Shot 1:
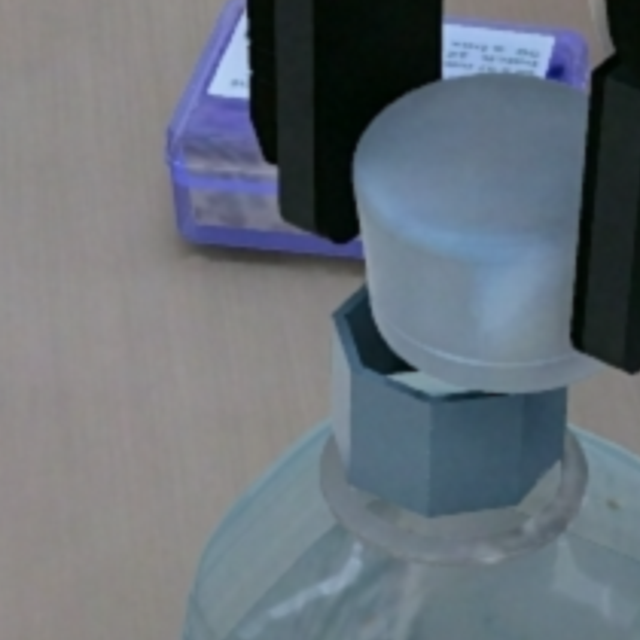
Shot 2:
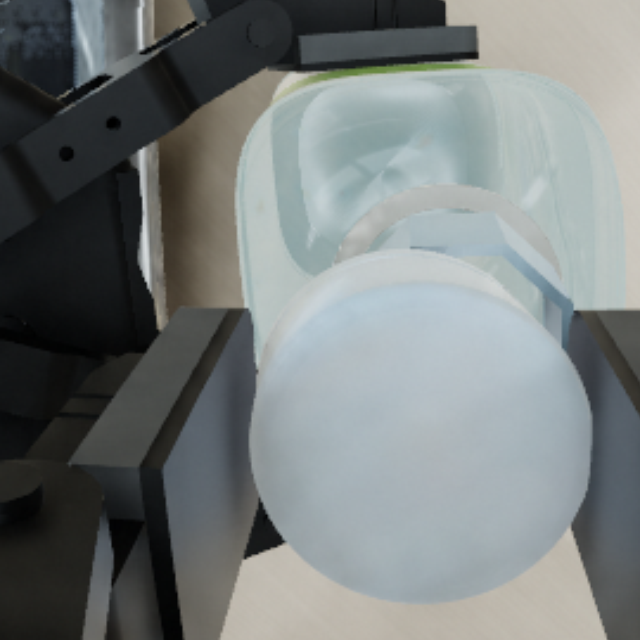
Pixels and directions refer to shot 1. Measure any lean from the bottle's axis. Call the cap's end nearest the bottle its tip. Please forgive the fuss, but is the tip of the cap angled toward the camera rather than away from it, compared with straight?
No

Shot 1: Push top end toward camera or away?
away

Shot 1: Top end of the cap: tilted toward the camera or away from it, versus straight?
Toward

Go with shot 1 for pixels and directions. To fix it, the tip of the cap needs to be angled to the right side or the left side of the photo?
It needs to be angled to the left side.

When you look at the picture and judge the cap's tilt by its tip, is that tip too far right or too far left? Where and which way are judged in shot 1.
The tip is too far right.

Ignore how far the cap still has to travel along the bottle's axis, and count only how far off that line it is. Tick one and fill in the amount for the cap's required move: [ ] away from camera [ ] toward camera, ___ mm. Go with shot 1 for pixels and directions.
Away from camera, 1.5 mm

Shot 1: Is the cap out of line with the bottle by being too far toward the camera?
Yes

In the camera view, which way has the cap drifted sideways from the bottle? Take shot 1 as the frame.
To the right
